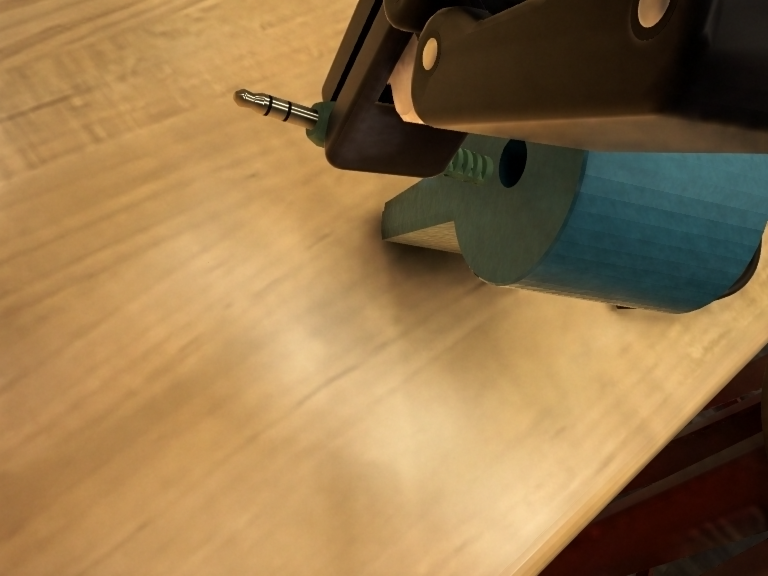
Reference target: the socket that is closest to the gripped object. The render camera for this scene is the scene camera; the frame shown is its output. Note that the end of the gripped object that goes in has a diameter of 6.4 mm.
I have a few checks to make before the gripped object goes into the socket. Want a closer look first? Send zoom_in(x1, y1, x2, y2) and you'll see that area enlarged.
zoom_in(410, 120, 550, 260)
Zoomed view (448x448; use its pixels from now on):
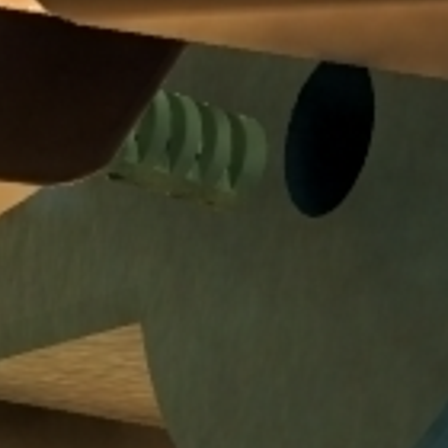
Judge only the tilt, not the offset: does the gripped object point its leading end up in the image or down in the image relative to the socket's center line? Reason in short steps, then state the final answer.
Leading end at [238, 165]
10 mm back along its center line: [98, 122]
If it were straight, that would be at [88, 133]
The difference has a component of 12.5 px up in the image
At about 17.62 px/mm, that's 12.5 / 17.62 = 0.7 mm
Its back end leans asin(0.7 / 10) = 4° that way, so its leading end points down in the image
Final answer: down
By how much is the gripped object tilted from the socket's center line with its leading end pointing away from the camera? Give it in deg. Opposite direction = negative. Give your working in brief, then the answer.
If it were straight, the gripped object would be seen about 62° from end-on
It's seen about 56° from end-on
Its back end leans 62 - 56 = 6° towards the camera, so its leading end points away from the camera
Final answer: +6
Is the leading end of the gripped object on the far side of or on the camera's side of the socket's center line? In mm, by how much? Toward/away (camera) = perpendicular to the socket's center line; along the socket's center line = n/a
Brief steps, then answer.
Leading end at [238, 165], socket at [328, 134]
Gap along the axis ≈ 5.1 mm
Pushed straight in, it lands at [312, 181]
Its miss has a component of 5.0 px away from the camera
Scale that way ≈ 8.4 px/mm
Offset = 5.0 / 8.4 = 0.6 mm
Final answer: far side, 0.6 mm
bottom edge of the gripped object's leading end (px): [224, 212]
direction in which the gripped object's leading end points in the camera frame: [0.85, 0.19, 0.50]
